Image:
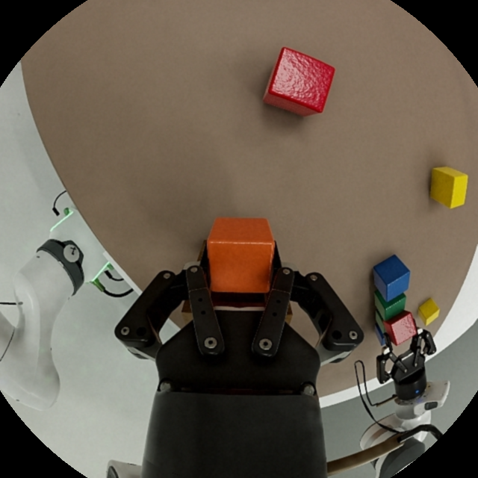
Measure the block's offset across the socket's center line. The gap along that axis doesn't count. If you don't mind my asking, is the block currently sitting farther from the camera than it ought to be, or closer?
farther

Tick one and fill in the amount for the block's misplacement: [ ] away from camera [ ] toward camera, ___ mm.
Away from camera, 2.2 mm

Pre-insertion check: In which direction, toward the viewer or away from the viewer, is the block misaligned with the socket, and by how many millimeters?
Away from the viewer, 2.2 mm

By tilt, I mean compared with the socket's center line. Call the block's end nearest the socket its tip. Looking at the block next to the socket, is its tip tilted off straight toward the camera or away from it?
Its tip is tilted off toward the camera.

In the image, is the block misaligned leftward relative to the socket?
No
